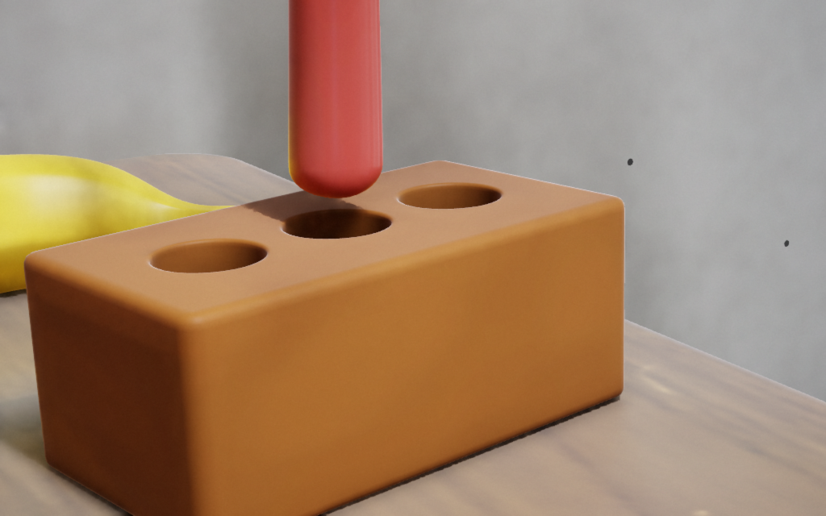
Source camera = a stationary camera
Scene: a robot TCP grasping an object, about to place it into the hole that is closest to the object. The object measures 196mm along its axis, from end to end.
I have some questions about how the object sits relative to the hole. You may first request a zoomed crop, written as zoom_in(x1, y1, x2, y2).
zoom_in(120, 0, 440, 320)
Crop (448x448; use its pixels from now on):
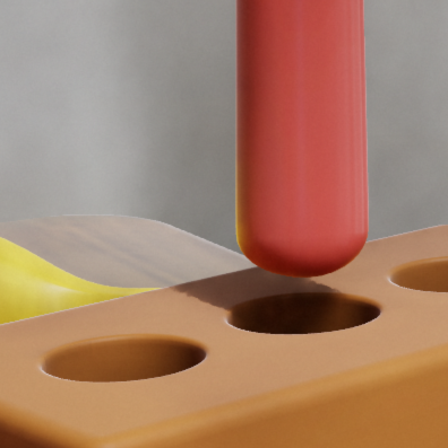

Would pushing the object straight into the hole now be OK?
Not yet. Tilt the object's upper end 6° toward the camera, pivoting on its lower end. Move the object 3 mm toward the camera. Then slide it straight in.
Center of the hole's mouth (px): (303, 313)
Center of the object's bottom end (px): (303, 275)
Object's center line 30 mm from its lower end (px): (293, 44)
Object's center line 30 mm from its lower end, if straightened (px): (293, 46)
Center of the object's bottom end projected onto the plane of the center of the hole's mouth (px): (304, 307)
